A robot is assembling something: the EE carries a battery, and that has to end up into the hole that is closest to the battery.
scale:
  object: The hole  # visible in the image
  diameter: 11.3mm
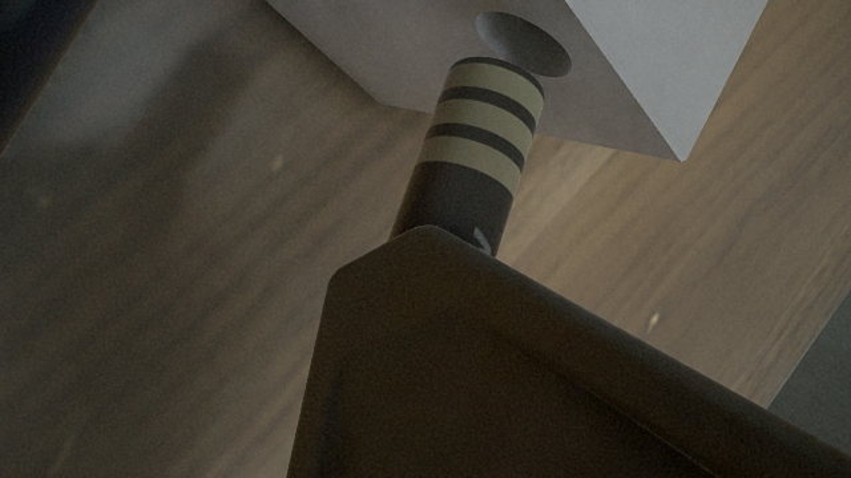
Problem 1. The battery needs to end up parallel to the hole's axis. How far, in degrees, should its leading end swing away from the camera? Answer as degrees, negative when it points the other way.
-9
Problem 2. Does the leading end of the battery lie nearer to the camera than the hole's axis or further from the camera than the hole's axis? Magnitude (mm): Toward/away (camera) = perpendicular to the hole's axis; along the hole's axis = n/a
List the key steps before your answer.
Leading end at (499, 75), hole at (522, 45)
Gap along the axis ≈ 5.0 mm
Pushed straight in, it lands at (522, 34)
Its miss has a component of 9.2 px nearer to the camera
Scale that way ≈ 4.06 px/mm
Offset = 9.2 / 4.06 = 2.3 mm
=> Nearer, 2.3 mm
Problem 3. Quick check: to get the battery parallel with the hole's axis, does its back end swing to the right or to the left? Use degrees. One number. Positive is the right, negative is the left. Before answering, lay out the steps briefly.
Leading end at (499, 75)
10 mm back along its center line: (471, 161)
If it were straight, that would be at (452, 158)
The difference has a component of 17.1 px to the right
At about 10.11 px/mm, that's 17.1 / 10.11 = 1.7 mm
Its back end leans asin(1.7 / 10) = 10° that way, so its leading end points to the left
=> -10
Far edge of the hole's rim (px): (512, 63)
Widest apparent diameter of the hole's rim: 108 px
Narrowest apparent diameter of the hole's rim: 45 px
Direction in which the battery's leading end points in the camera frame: [0.31, -0.90, 0.30]
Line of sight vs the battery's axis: 60 degrees
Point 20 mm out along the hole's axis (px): (431, 207)
